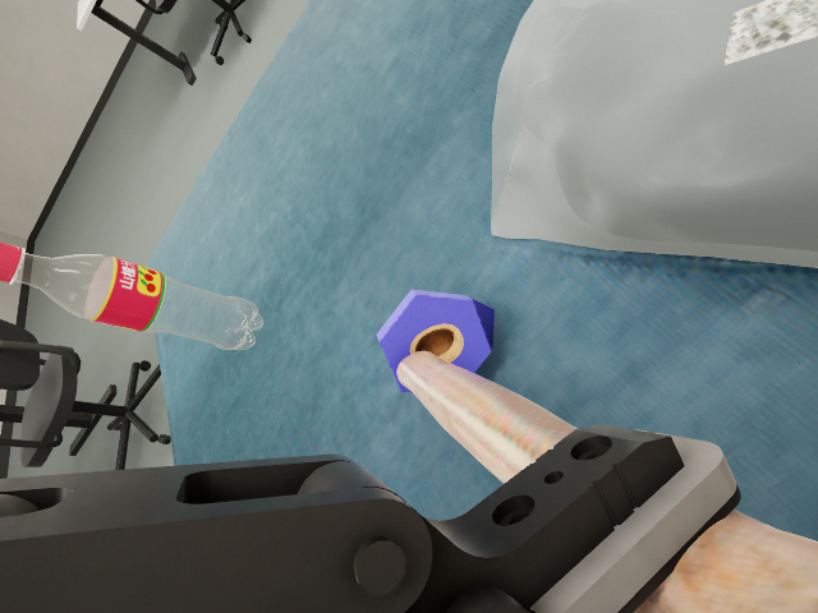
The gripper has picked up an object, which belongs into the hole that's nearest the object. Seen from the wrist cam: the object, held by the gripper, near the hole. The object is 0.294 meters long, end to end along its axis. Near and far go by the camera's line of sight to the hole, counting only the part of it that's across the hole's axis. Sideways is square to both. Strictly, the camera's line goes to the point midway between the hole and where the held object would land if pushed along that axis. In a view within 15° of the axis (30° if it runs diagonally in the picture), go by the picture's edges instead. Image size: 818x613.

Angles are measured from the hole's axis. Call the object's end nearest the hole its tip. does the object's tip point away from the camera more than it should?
yes
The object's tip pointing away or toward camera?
away
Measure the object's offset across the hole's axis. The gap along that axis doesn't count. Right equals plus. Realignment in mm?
18 mm
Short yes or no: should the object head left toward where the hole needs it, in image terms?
No
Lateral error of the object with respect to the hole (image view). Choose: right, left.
Left
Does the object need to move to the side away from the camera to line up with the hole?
No
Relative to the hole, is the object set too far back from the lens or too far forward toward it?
Too far back from the lens, 4 mm.
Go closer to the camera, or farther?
Closer.
